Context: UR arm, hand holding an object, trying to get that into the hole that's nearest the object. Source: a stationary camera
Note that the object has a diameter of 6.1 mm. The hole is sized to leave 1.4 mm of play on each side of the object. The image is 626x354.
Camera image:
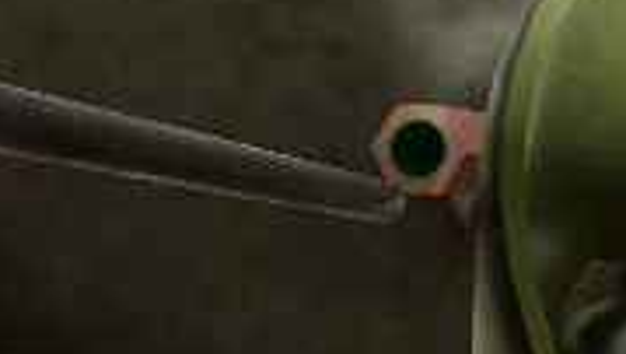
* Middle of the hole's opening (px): (418, 149)
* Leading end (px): (391, 203)
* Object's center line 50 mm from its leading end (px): (97, 139)
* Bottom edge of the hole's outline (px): (417, 177)
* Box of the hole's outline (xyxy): [391, 121, 444, 177]
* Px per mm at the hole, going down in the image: 6.3
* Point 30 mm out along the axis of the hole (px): (304, 141)
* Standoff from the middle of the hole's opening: 1.9 mm
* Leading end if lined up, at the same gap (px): (412, 148)
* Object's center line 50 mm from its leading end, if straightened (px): (142, 217)
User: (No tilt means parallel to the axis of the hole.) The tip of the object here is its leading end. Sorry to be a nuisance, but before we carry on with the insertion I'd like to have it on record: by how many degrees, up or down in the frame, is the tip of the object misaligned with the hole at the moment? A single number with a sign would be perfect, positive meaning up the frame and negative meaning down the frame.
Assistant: -9.1°
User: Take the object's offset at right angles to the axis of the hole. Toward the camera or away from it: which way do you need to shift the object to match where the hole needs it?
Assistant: Toward
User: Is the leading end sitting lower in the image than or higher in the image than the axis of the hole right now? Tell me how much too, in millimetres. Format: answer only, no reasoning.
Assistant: Lower, 8.5 mm
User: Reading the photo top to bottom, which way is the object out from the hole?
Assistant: Toward the bottom
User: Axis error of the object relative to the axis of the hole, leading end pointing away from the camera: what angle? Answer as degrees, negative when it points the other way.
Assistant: -7.2
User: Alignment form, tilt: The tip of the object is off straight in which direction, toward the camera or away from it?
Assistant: The tip is off straight by 7.2° toward the camera.
